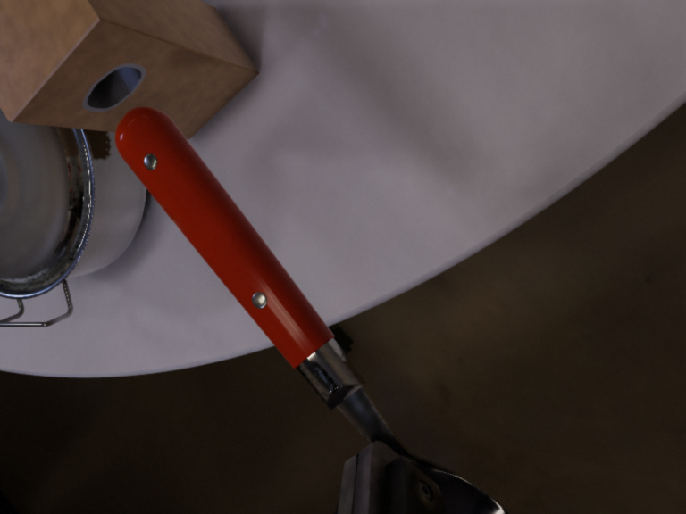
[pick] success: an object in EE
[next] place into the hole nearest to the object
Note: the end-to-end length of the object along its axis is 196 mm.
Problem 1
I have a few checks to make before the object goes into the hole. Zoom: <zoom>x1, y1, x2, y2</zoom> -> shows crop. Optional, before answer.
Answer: <zoom>30, 0, 340, 310</zoom>
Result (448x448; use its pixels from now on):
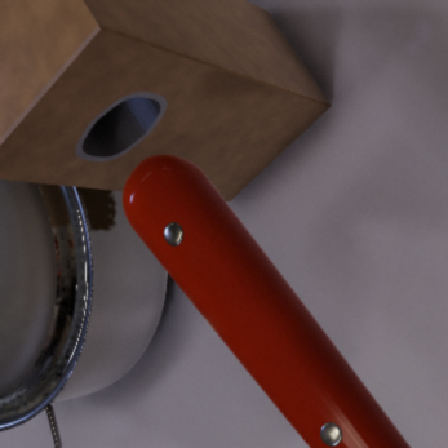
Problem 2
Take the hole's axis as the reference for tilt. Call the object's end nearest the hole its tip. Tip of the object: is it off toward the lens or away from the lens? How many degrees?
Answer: Away from the lens, 3°
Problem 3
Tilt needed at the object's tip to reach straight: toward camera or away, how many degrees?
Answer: Toward, 3°
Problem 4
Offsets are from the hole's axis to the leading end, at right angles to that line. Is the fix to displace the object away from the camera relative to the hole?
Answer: Yes
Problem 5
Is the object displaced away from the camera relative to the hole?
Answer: No
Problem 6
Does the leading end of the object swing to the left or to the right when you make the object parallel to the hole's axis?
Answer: right
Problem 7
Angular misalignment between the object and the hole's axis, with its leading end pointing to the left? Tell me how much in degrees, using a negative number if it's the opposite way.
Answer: 5
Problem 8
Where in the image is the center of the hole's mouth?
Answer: (121, 127)
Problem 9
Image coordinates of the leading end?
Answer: (142, 167)
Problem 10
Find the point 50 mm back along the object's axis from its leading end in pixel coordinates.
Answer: (291, 356)
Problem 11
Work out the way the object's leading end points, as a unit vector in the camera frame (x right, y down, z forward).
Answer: [-0.63, -0.77, 0.13]
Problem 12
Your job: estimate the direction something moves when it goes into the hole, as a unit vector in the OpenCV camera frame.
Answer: [-0.55, -0.83, 0.09]
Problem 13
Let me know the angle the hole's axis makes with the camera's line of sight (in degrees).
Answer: 60°
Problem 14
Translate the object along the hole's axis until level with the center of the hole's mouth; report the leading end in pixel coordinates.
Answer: (106, 111)
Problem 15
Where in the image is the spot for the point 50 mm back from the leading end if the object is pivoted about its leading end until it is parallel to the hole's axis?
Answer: (274, 372)
